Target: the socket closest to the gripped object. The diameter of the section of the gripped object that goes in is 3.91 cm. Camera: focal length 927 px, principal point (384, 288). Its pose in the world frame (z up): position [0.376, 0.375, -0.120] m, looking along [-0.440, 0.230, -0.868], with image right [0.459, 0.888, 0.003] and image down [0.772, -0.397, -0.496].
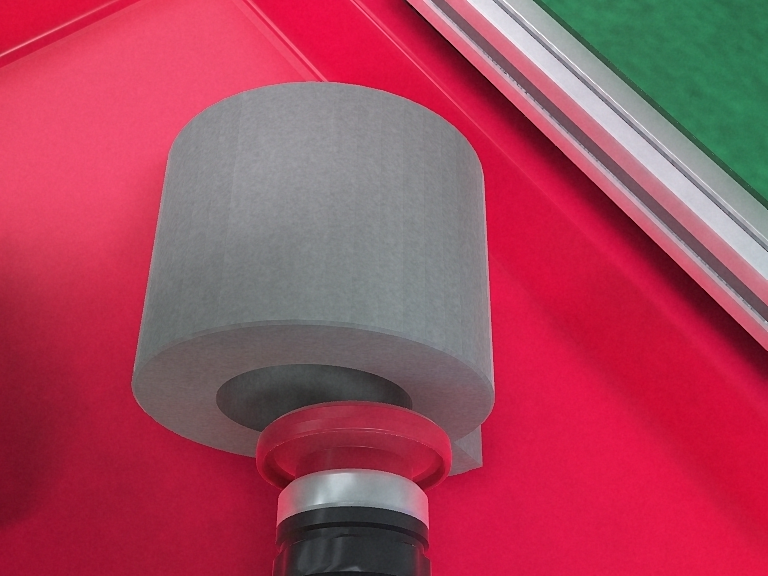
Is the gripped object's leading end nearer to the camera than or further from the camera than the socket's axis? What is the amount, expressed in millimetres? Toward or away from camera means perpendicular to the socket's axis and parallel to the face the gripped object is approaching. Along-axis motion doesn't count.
nearer, 2.0 mm
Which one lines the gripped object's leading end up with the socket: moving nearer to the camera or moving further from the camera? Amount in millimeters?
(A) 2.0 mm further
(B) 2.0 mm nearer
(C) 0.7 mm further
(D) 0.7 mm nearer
A
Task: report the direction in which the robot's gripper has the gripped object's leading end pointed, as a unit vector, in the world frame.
[-0.89, 0.46, -0.06]
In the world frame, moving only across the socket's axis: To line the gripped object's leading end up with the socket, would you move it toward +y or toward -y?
-y
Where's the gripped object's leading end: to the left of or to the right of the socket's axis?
right
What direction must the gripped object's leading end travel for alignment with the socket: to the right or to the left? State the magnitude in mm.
left, 8.5 mm
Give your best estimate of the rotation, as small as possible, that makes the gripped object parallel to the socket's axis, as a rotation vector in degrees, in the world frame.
[2, 3, -1]
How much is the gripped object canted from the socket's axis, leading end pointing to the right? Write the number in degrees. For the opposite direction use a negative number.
-1
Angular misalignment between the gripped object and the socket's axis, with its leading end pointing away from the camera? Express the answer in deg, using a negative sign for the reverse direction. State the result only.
3
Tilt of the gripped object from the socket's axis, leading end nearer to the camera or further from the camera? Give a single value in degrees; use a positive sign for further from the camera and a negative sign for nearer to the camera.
3
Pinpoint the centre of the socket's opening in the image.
(314, 405)
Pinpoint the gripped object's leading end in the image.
(354, 432)
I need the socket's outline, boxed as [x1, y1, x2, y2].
[215, 363, 412, 440]
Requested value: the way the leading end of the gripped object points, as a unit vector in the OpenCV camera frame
[0.00, -0.84, 0.55]
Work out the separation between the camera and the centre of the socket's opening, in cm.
19.6 cm
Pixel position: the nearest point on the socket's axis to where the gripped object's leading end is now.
(313, 434)
